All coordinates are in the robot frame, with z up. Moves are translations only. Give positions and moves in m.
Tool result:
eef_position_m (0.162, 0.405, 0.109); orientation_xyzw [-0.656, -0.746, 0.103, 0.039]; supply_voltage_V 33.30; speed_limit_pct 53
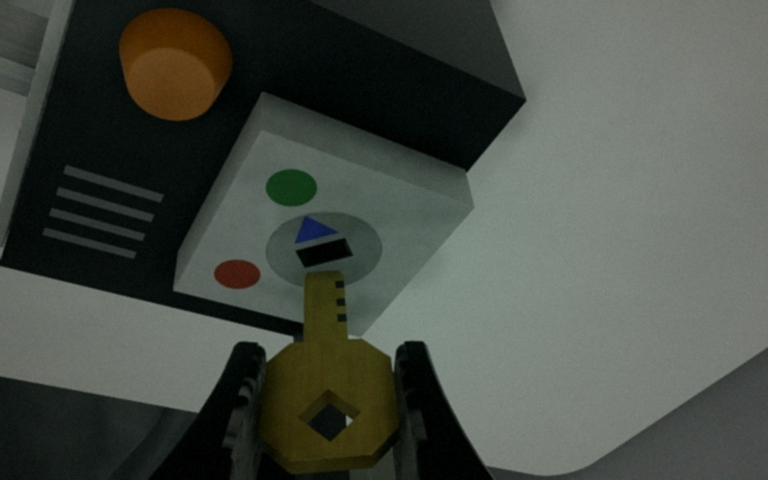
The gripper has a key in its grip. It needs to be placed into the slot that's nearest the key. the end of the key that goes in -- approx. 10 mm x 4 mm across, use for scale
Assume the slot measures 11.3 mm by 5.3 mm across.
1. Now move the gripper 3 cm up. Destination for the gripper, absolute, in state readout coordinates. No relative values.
(0.162, 0.405, 0.139)
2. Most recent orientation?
[-0.656, -0.746, 0.103, 0.039]
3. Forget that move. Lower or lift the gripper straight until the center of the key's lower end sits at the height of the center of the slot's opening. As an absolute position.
(0.162, 0.405, 0.102)
